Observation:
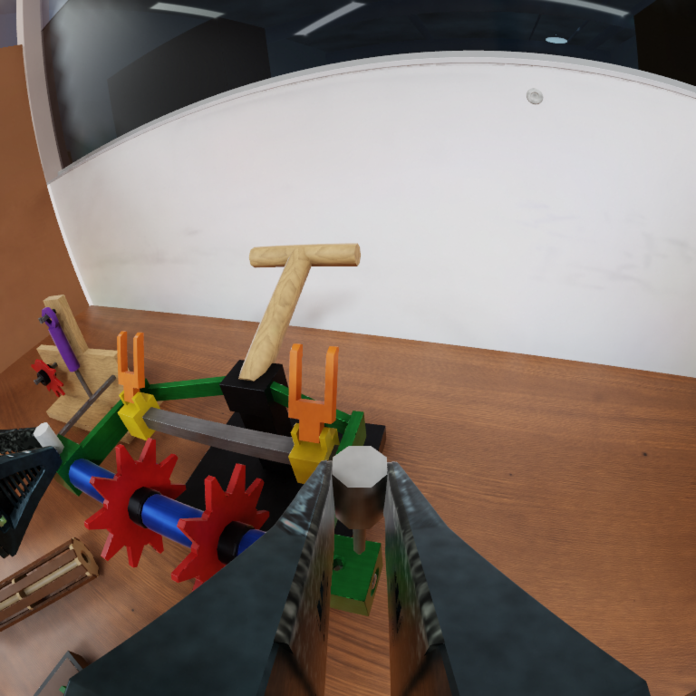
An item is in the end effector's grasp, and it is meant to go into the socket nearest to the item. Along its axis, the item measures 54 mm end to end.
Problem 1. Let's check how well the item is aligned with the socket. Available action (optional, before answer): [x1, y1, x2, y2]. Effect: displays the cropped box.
[310, 490, 430, 610]
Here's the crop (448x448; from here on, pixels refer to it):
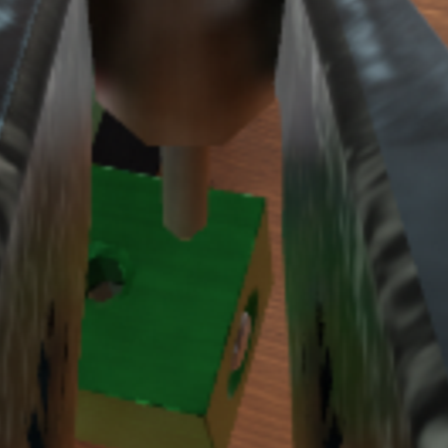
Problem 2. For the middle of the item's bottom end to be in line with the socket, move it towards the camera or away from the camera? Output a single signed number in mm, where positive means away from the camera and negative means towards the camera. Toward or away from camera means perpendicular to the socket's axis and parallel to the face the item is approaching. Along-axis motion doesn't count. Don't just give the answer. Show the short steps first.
Bottom at (185, 233), socket at (98, 274)
Gap along the axis ≈ 19.8 mm
Pushed straight in, it lands at (199, 300)
Its miss has a component of 51.3 px towards the camera
Scale that way ≈ 7.91 px/mm
Offset = 51.3 / 7.91 = 6.5 mm
Answer: 6.5
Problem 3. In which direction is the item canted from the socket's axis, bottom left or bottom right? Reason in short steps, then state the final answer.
Bottom at (185, 233)
30 mm back along its center line: (185, 85)
If it were straight, that would be at (154, 91)
The difference has a component of 31.8 px right
At about 12.35 px/mm, that's 31.8 / 12.35 = 2.6 mm
Its tail end leans asin(2.6 / 30) = 5° that way, so its bottom points left
Answer: left
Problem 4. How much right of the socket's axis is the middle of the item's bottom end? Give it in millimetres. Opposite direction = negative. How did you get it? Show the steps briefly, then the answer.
Bottom at (185, 233), socket at (98, 274)
Gap along the axis ≈ 19.8 mm
Pushed straight in, it lands at (199, 300)
Its miss has a component of 89.2 px right
Scale that way ≈ 9.0 px/mm
Offset = 89.2 / 9.0 = 9.9 mm
Answer: 9.9
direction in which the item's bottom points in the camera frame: [0.02, 0.84, 0.55]
